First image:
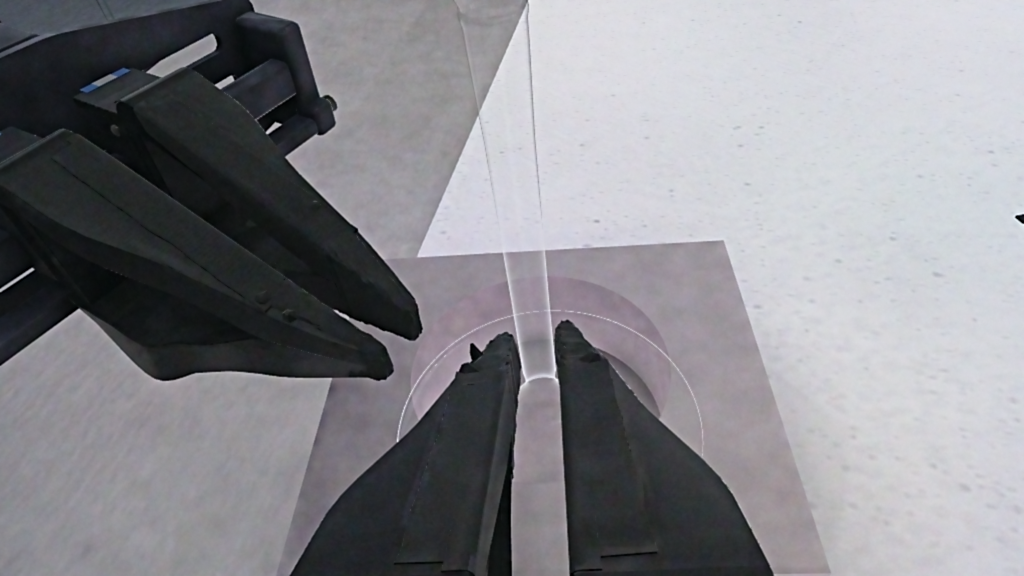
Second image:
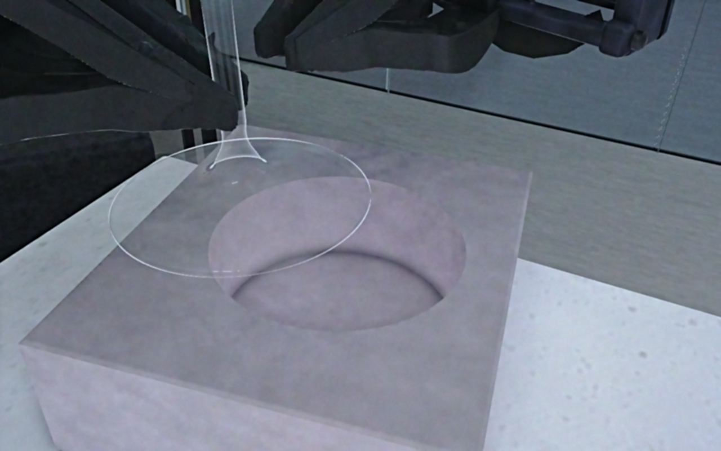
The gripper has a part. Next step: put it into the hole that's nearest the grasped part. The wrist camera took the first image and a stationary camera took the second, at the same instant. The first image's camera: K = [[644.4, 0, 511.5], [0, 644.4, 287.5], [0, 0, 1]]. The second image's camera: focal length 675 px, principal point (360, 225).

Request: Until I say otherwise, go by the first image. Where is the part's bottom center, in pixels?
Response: (546, 429)
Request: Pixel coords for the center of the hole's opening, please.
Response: (538, 364)
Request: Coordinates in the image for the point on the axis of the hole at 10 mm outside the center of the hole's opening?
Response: (536, 343)
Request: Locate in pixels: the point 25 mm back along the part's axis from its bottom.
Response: (540, 373)
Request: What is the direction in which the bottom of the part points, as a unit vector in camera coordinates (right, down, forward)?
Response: [0.09, 0.68, 0.73]
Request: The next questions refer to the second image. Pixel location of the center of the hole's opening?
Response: (338, 241)
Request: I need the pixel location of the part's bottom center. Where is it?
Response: (243, 201)
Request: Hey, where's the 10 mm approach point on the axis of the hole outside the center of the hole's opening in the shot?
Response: (338, 215)
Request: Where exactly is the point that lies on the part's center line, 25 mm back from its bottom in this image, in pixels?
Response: (232, 127)
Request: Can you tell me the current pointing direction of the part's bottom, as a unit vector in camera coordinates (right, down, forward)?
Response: [0.02, 0.83, 0.56]
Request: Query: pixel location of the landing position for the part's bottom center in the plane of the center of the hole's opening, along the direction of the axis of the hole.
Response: (245, 229)
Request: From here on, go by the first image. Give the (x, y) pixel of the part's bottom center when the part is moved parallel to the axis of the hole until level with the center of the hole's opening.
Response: (549, 450)
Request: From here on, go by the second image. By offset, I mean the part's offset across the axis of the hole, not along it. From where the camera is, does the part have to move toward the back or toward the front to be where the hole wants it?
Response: front
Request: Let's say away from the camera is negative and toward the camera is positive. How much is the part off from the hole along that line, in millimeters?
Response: -9.0 mm
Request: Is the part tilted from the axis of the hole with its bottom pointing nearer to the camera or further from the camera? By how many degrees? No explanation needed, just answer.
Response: 1° nearer
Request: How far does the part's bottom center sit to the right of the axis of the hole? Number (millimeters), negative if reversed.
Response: -28.5
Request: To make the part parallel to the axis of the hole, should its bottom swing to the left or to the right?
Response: left
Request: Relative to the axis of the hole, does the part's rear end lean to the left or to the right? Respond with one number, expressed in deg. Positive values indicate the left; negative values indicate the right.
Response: 3
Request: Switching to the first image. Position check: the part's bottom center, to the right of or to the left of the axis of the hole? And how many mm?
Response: 0.4 mm right
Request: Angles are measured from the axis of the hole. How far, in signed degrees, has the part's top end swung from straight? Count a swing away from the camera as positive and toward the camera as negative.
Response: -3°
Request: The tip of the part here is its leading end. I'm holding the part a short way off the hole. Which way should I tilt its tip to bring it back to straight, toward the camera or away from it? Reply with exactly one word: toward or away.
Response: toward
